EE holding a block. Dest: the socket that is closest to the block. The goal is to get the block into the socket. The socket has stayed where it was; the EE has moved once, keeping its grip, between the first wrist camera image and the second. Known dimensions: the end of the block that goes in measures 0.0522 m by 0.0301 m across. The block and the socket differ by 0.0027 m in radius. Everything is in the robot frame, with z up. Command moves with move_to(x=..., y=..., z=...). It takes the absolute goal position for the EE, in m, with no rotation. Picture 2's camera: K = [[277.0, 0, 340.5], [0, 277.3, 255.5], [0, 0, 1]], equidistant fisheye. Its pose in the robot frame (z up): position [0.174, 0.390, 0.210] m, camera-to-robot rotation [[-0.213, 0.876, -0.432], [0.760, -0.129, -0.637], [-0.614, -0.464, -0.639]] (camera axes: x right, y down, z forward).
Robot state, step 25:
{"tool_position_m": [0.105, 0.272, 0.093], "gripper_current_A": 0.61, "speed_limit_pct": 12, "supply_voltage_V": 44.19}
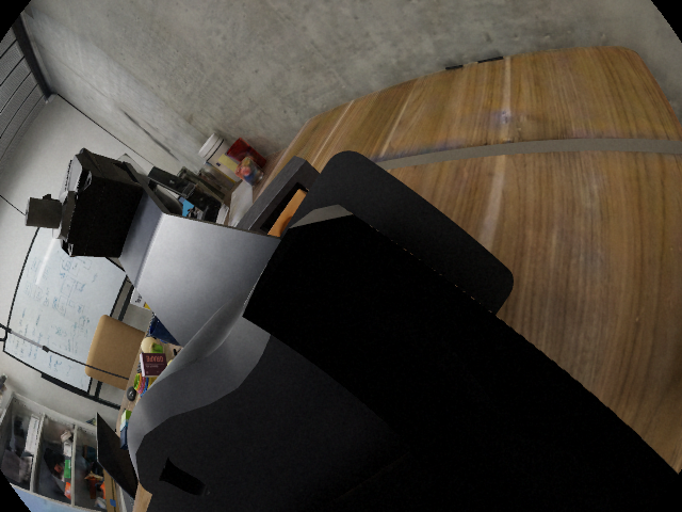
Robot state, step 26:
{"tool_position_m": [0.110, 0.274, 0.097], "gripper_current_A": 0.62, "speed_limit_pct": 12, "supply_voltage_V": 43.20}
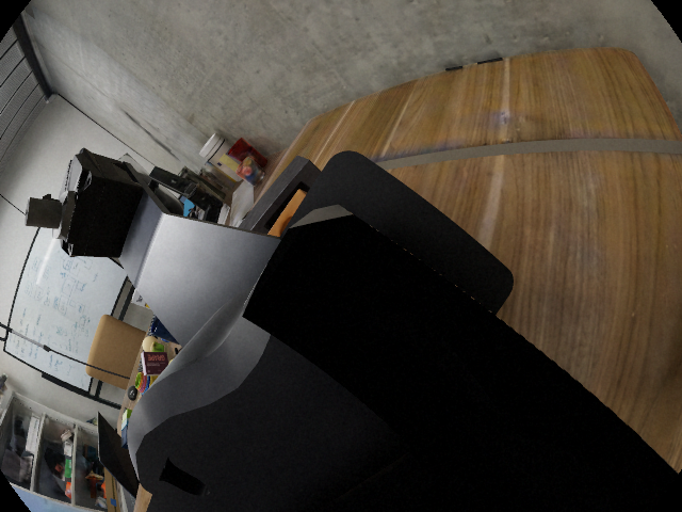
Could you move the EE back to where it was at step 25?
move_to(x=0.105, y=0.272, z=0.093)
